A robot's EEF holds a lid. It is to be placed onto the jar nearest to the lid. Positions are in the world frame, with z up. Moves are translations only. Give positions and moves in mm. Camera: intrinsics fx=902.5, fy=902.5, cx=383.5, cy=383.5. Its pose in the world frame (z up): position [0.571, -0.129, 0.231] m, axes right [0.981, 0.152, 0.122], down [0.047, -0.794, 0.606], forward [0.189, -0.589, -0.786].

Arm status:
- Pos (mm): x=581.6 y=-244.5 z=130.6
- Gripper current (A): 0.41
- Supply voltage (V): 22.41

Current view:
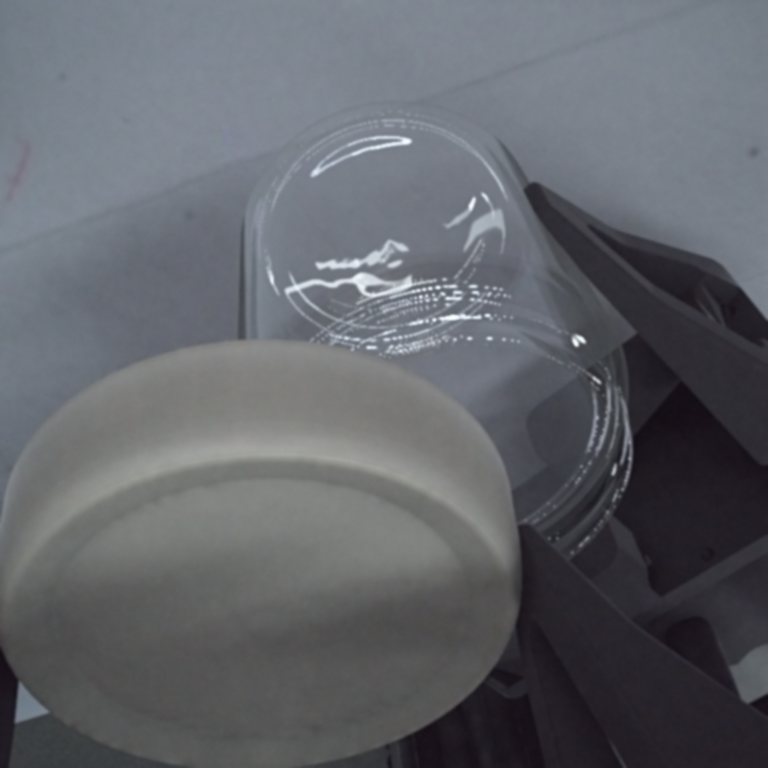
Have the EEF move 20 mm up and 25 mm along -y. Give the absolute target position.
x=581.6 y=-269.5 z=150.6
